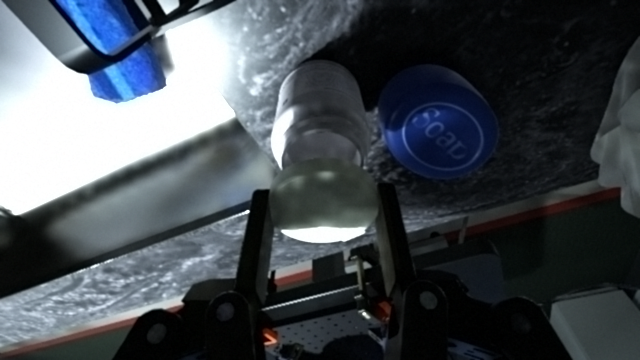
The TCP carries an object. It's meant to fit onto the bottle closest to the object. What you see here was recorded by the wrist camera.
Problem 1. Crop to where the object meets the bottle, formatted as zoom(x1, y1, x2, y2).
zoom(230, 90, 420, 280)
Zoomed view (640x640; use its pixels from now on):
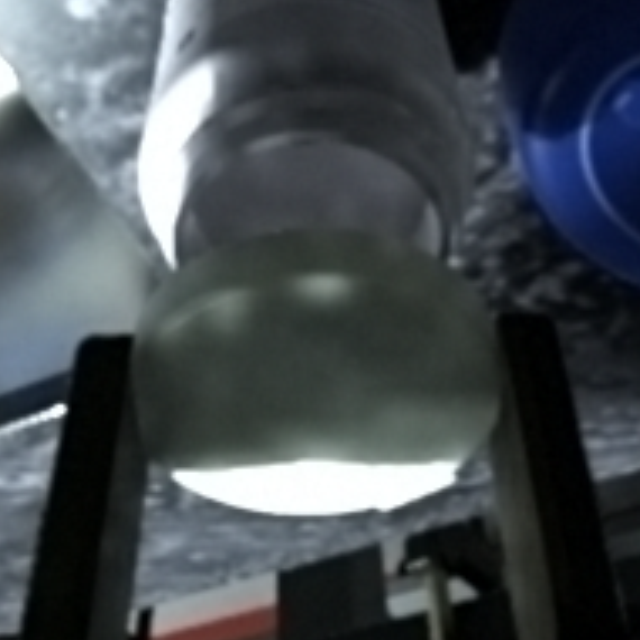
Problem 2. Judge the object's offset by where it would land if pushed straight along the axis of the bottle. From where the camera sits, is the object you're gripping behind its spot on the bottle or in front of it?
Behind
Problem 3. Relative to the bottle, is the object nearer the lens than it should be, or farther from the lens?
Farther
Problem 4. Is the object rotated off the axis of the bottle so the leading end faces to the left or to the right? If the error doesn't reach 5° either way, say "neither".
neither
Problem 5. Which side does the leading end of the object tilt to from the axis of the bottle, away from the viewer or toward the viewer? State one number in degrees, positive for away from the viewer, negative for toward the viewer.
-4.2
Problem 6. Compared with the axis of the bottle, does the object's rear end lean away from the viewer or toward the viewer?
away
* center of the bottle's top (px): (311, 251)
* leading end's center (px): (313, 361)
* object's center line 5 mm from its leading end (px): (314, 394)
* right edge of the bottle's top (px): (453, 246)
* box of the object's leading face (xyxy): [130, 225, 494, 465]
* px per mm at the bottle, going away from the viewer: 5.9
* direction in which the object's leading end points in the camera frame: [-0.03, -0.72, 0.69]
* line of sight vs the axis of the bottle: 38.9°
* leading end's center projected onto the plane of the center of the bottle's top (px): (310, 260)
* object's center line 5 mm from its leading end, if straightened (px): (313, 392)
